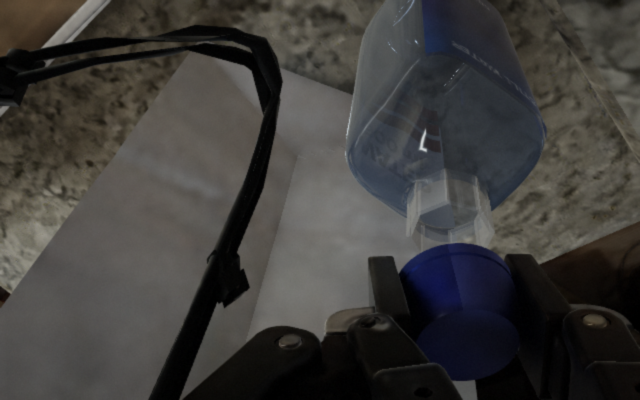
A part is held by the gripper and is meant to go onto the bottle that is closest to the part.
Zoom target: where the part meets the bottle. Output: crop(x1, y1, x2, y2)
crop(310, 110, 590, 390)
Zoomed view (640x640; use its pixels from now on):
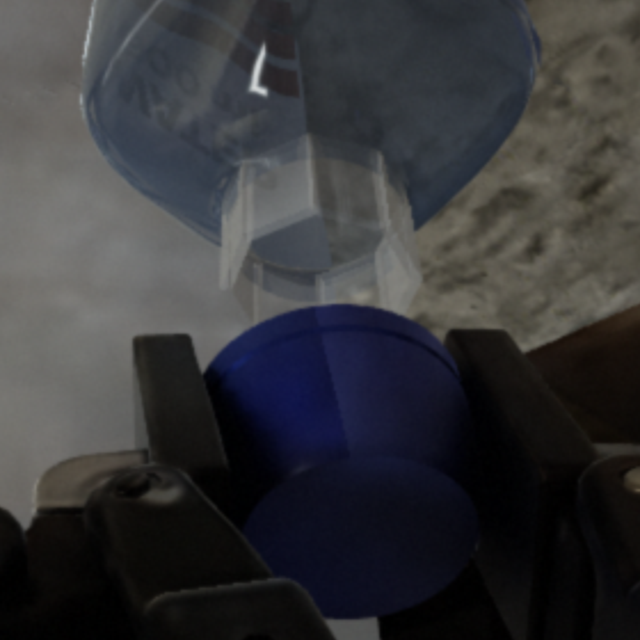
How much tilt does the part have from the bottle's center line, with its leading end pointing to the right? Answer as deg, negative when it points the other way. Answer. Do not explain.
-7
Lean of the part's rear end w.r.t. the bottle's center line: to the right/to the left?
Right
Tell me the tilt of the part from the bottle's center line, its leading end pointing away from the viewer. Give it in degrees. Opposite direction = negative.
1
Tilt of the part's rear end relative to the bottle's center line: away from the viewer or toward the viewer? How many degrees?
Toward, 1°
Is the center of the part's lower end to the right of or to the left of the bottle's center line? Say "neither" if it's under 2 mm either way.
neither
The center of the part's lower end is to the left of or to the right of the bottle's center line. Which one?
Left
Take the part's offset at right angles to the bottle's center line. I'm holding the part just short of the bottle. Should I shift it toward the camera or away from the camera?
I should shift it away from the camera.
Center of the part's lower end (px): (324, 403)
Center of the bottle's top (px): (320, 286)
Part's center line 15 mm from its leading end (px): (347, 496)
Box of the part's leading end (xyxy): [190, 298, 458, 497]
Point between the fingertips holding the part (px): (314, 408)
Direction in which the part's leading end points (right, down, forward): [0.01, -0.56, 0.83]
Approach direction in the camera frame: [0.13, -0.59, 0.80]
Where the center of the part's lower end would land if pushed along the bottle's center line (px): (315, 280)
